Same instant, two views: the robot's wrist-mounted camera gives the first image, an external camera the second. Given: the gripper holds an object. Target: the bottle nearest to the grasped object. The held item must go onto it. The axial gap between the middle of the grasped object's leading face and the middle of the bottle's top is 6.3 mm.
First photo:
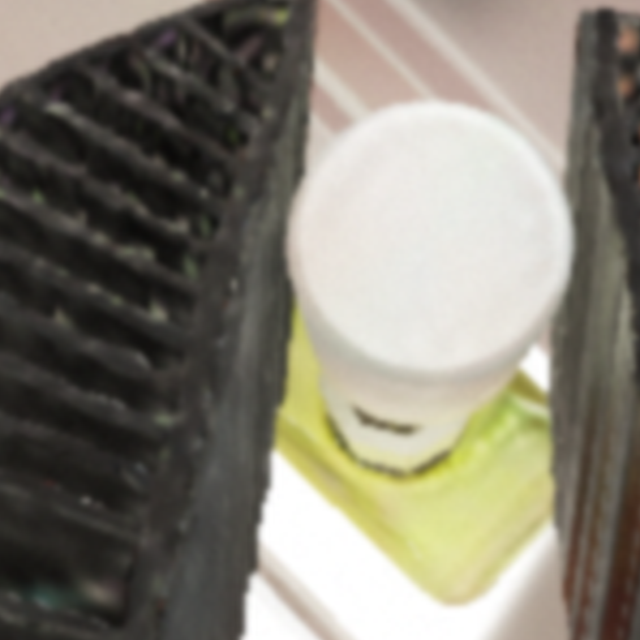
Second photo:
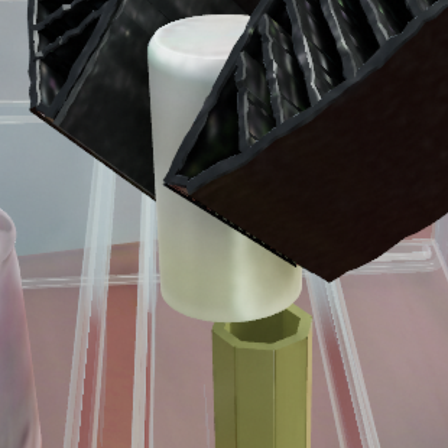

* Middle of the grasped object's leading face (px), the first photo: [419, 311]
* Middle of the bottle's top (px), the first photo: [399, 373]
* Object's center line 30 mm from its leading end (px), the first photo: [431, 237]
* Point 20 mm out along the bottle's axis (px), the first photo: [400, 343]
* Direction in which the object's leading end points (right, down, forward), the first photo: [-0.05, 0.09, 1.00]
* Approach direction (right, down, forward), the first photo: [-0.04, 0.08, 1.00]
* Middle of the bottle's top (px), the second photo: [262, 323]
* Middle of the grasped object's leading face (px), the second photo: [231, 285]
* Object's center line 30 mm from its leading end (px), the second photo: [223, 35]
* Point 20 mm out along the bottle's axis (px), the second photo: [261, 170]
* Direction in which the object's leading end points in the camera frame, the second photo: [-0.02, 0.88, 0.48]
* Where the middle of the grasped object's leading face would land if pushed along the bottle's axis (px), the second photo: [232, 332]
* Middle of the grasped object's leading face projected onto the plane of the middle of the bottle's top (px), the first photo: [418, 322]
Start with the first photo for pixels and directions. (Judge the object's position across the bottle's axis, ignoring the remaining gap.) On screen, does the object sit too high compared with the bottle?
Yes
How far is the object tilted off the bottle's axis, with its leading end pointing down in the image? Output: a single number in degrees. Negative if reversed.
0.4
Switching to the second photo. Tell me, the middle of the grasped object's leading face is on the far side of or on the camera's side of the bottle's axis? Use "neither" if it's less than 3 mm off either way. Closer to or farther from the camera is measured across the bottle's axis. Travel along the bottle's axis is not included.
neither
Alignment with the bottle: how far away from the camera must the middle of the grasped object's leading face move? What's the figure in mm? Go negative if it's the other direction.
2.0
